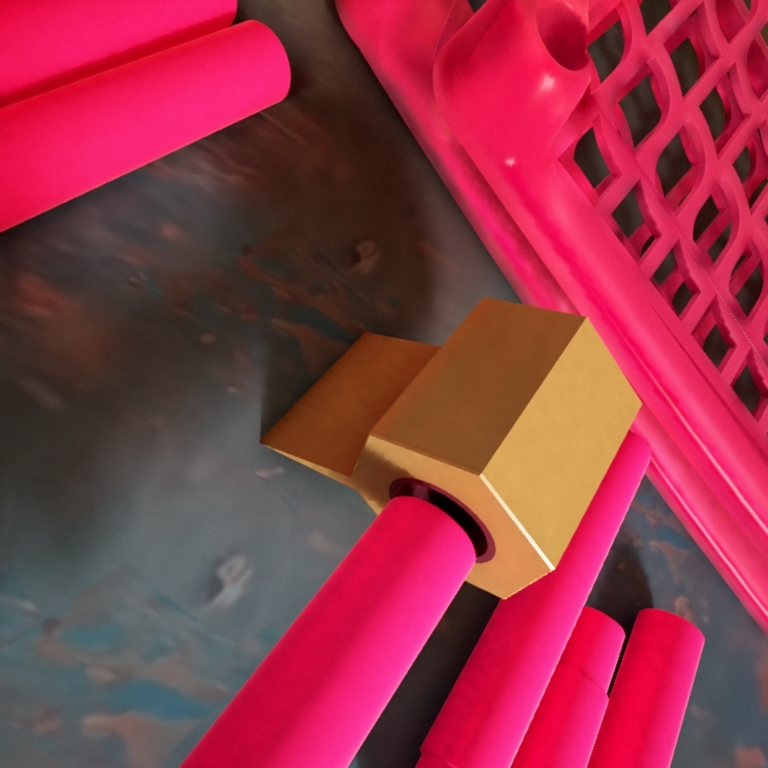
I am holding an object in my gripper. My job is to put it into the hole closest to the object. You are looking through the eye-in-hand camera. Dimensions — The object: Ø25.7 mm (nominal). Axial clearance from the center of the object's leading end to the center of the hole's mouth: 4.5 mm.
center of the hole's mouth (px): (440, 521)
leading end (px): (430, 533)
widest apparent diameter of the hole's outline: 108 px
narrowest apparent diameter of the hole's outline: 45 px
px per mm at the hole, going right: 4.0
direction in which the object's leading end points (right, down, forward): [0.56, -0.59, 0.58]
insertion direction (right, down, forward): [0.56, -0.64, 0.53]
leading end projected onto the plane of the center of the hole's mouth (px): (439, 519)

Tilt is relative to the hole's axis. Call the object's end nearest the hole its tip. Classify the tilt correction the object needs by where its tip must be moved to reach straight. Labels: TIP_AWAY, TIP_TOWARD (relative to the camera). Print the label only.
TIP_TOWARD

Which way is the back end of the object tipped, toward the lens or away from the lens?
Toward the lens

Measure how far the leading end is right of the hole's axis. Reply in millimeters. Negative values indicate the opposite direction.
0

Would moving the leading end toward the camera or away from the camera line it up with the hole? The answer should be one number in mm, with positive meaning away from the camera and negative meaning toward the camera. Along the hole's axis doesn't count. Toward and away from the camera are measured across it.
1

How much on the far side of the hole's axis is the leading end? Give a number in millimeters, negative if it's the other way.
-1
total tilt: 4°
